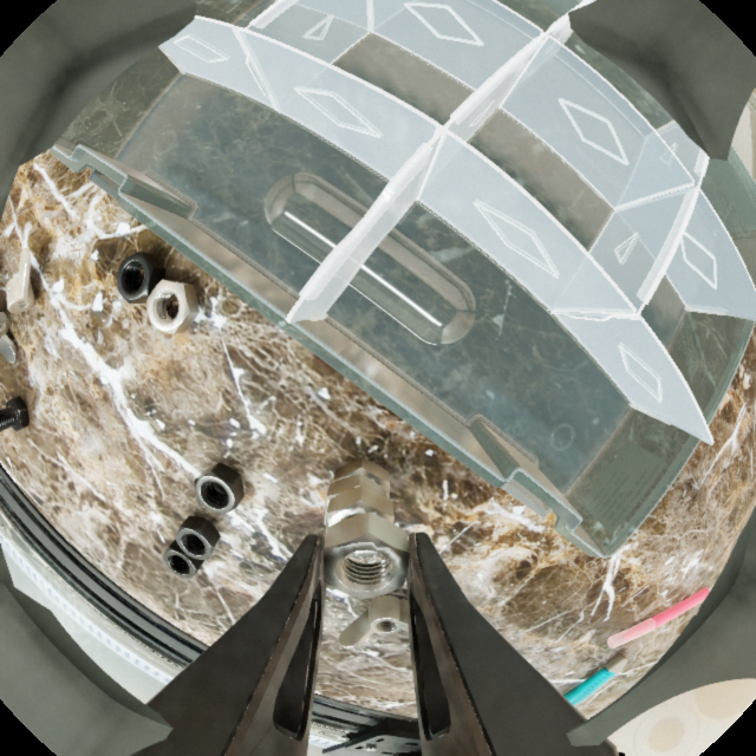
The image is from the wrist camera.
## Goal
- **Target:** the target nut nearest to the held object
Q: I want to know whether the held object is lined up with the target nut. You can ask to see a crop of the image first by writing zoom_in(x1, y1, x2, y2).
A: zoom_in(270, 420, 450, 600)
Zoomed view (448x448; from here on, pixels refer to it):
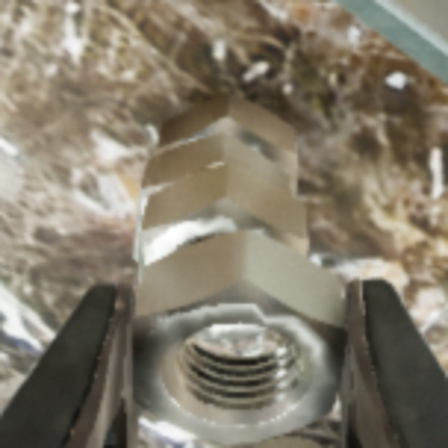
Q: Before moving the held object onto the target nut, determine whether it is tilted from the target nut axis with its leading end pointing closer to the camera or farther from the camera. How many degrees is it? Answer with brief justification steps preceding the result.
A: Leading end at [238, 310]
10 mm back along its center line: [237, 363]
If it were straight, that would be at [236, 362]
The difference has a component of 0.8 px farther from the camera
At about 6.14 px/mm, that's 0.8 / 6.14 = 0.1 mm
Its back end leans asin(0.1 / 10) = 1° that way, so its leading end points closer to the camera
Answer: Closer, 1°
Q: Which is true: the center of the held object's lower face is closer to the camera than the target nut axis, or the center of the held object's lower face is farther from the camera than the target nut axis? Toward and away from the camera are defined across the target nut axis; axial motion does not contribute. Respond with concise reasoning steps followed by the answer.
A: Leading end at [238, 310], target nut at [221, 281]
Gap along the axis ≈ 13.8 mm
Pushed straight on, it lands at [240, 248]
Its miss has a component of 33.4 px closer to the camera
Scale that way ≈ 5.63 px/mm
Offset = 33.4 / 5.63 = 5.9 mm
Answer: Closer
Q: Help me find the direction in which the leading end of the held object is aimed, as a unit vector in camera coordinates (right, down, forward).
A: [-0.02, -0.20, 0.98]
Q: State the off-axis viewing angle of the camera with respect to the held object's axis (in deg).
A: 40°
